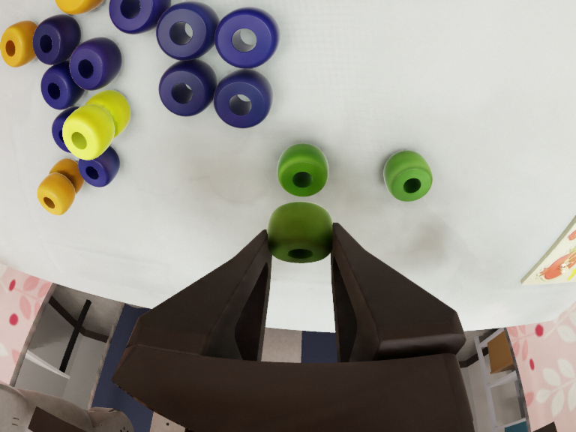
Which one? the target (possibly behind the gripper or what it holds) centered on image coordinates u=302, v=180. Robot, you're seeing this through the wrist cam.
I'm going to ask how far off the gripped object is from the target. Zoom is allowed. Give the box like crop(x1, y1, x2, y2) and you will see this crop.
crop(210, 110, 390, 290)
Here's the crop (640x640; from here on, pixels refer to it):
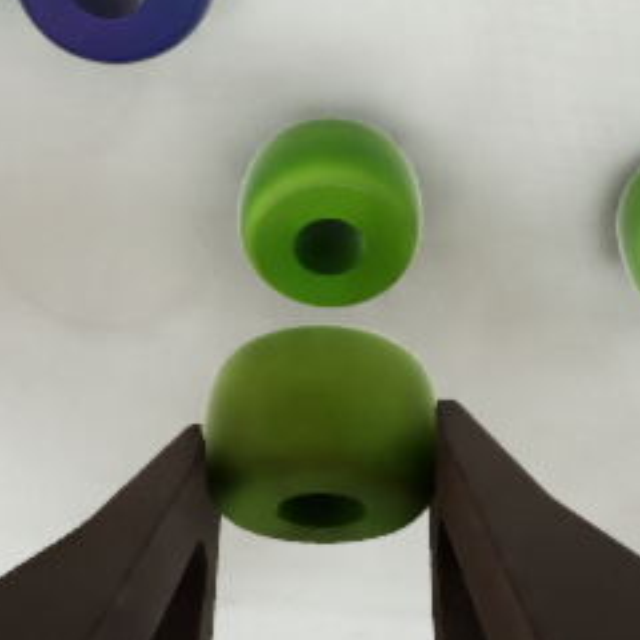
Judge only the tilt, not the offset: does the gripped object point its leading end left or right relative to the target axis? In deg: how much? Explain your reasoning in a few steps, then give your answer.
Leading end at (322, 371)
10 mm back along its center line: (321, 445)
If it were straight, that would be at (320, 431)
The difference has a component of 1.5 px right
At about 8.48 px/mm, that's 1.5 / 8.48 = 0.2 mm
Its rear end leans asin(0.2 / 10) = 1° that way, so its leading end points left
So: Left, 1°
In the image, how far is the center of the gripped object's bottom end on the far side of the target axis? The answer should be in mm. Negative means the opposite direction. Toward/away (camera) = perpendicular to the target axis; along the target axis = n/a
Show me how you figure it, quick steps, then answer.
Leading end at (322, 371), target at (329, 248)
Gap along the axis ≈ 31.4 mm
Pushed straight on, it lands at (326, 224)
Its miss has a component of 23.9 px closer to the camera
Scale that way ≈ 5.44 px/mm
Offset = 23.9 / 5.44 = 4.4 mm
So: -4.4
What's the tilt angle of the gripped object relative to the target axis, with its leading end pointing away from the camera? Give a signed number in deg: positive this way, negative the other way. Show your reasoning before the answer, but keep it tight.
If it were straight, the gripped object would be seen about 44° from end-on
It's seen about 61° from end-on
Its rear end leans 61 - 44 = 17° farther from the camera, so its leading end points closer to the camera
So: -17
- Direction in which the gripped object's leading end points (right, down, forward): [0.03, -0.88, 0.48]
